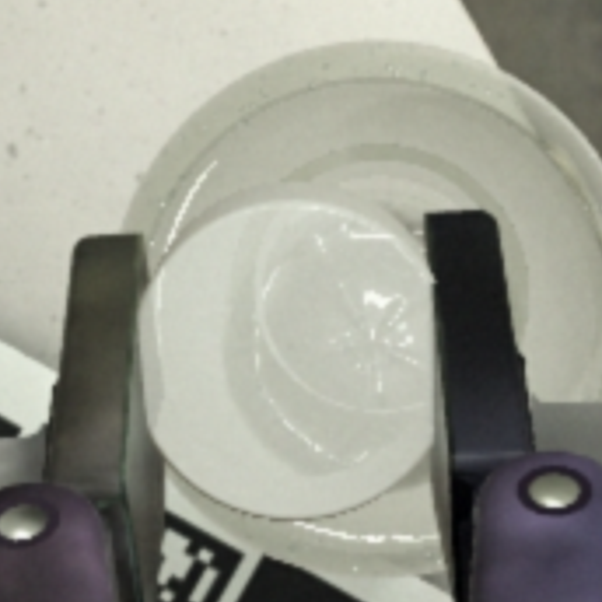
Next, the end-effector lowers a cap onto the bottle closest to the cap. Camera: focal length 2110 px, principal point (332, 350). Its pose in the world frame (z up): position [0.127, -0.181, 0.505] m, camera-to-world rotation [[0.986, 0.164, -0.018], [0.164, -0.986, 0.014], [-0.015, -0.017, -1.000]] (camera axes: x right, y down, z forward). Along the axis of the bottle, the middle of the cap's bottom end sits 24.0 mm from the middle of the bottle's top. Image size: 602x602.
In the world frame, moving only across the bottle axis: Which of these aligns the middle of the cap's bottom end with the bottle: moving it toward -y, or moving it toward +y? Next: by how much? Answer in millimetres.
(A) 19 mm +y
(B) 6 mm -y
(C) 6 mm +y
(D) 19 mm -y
C
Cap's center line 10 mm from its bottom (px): (293, 348)
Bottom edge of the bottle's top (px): (379, 445)
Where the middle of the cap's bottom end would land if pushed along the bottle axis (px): (302, 336)
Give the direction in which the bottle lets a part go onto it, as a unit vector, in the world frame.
[0.00, 0.00, -1.00]
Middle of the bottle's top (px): (379, 293)
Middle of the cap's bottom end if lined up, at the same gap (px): (380, 282)
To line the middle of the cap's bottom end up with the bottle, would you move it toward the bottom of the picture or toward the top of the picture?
Up
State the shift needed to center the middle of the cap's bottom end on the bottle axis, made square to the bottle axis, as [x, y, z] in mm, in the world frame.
[7.5, 6.1, 0.0]
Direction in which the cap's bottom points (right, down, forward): [-0.01, -0.18, 0.98]
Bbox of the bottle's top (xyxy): [228, 142, 530, 444]
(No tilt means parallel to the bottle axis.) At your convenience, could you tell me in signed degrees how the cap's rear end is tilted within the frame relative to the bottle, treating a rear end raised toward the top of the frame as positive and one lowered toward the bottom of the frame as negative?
-11°
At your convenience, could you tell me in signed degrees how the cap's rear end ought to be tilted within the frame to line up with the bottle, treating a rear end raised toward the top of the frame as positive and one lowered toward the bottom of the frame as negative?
+11°
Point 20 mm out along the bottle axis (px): (380, 284)
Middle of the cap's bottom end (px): (294, 331)
